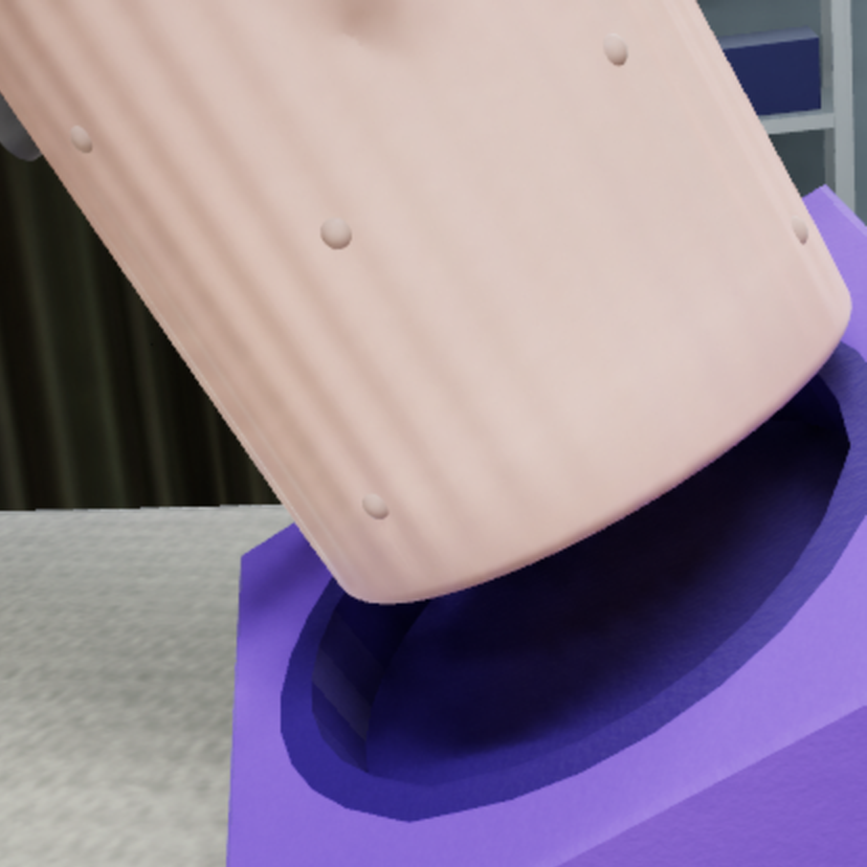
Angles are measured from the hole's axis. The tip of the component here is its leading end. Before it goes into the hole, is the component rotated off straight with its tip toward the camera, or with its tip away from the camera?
It's rotated with its tip toward the camera.

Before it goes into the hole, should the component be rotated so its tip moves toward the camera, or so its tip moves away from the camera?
It should be rotated so its tip moves away from the camera.

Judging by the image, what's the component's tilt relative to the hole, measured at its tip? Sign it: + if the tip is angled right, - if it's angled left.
-5°

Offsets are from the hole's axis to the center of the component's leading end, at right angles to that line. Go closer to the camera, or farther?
Closer.

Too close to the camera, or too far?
Too far.

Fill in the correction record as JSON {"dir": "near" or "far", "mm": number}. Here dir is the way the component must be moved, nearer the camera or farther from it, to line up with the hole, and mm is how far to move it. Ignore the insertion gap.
{"dir": "near", "mm": 3.6}

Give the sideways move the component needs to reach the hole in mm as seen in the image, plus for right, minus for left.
-11.3 mm
